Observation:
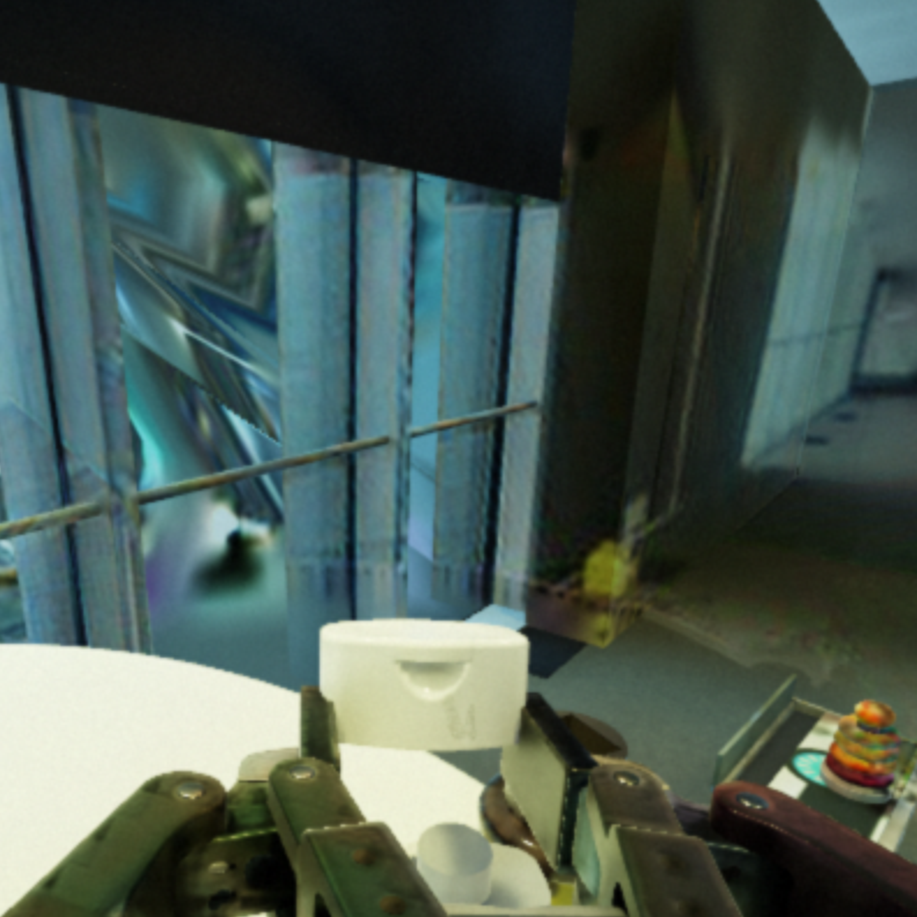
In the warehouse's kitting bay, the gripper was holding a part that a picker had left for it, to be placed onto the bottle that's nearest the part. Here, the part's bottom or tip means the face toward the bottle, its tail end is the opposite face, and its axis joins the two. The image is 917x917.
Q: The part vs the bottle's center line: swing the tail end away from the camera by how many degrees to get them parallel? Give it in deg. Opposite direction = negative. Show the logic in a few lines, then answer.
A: If it were straight, the part would be seen about 57° from end-on
It's seen about 73° from end-on
Its tail end leans 73 - 57 = 16° farther from the camera, so its bottom points closer to the camera
So: -16
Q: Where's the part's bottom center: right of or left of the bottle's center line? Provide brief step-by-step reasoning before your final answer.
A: Bottom at (419, 729), bottle at (454, 847)
Gap along the axis ≈ 32.4 mm
Pushed straight on, it lands at (417, 844)
Its miss has a component of 37.6 px left
Scale that way ≈ 4.17 px/mm
Offset = 37.6 / 4.17 = 9.0 mm
So: left
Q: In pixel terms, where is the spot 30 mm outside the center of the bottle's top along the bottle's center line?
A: (458, 741)
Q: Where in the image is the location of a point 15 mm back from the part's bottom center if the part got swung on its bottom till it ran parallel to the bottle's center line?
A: (420, 671)
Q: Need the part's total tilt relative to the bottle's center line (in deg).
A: 16
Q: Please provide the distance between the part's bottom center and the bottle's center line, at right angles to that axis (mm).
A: 9.0
